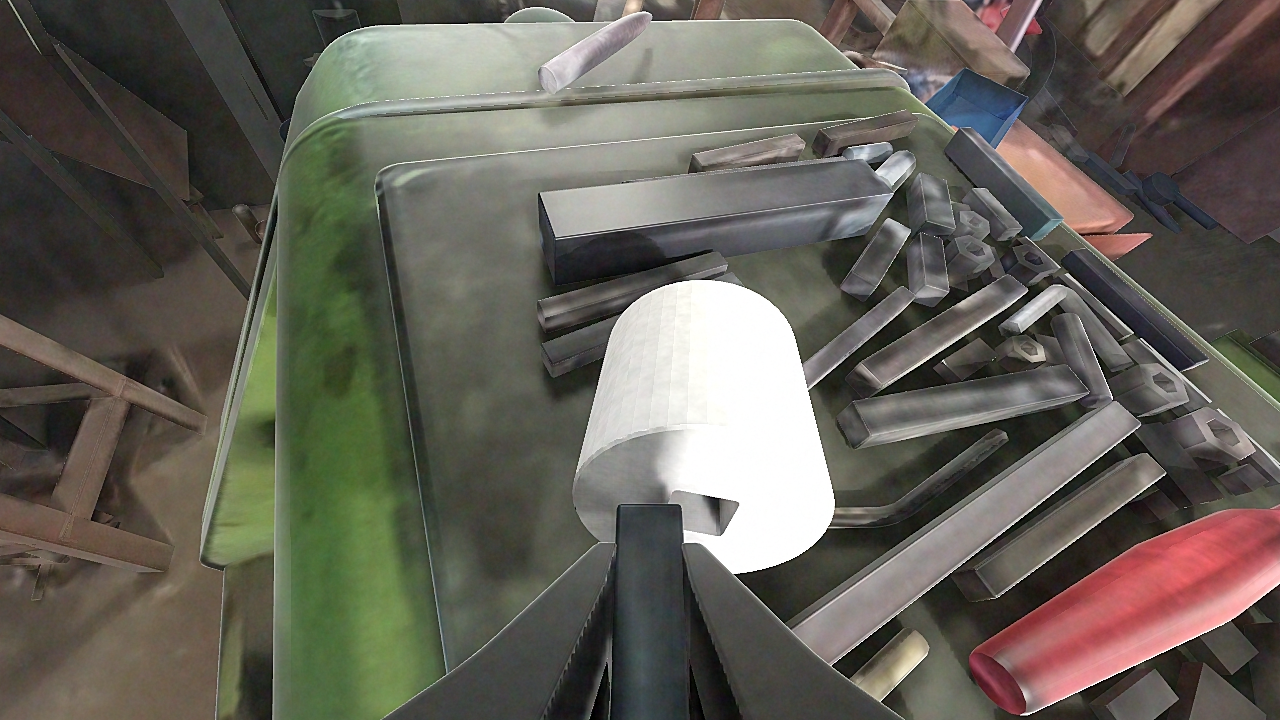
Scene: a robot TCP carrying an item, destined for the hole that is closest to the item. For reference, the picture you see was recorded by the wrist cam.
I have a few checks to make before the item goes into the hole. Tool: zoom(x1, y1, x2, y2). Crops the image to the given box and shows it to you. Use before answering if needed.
zoom(490, 360, 850, 720)
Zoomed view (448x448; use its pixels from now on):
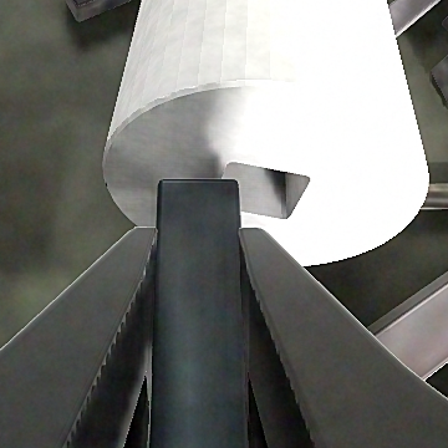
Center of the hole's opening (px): [259, 191]
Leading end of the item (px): [198, 190]
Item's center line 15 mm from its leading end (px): [199, 326]
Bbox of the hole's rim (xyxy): [211, 160, 312, 220]
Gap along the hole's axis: 3.8 mm
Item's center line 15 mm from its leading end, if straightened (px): [186, 316]
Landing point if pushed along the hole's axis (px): [201, 165]
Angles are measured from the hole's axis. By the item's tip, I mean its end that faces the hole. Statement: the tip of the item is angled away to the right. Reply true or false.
false
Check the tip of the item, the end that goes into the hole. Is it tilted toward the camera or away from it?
Toward the camera
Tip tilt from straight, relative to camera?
13° toward the camera.
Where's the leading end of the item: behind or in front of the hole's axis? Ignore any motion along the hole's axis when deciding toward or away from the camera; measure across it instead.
In front
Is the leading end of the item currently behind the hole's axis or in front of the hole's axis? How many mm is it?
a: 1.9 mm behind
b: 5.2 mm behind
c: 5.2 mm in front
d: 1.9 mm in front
c
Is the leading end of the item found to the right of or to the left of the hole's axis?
Left
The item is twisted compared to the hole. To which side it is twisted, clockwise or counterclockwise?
Counterclockwise
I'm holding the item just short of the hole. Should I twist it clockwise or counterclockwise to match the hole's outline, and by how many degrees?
Clockwise, 10 degrees.
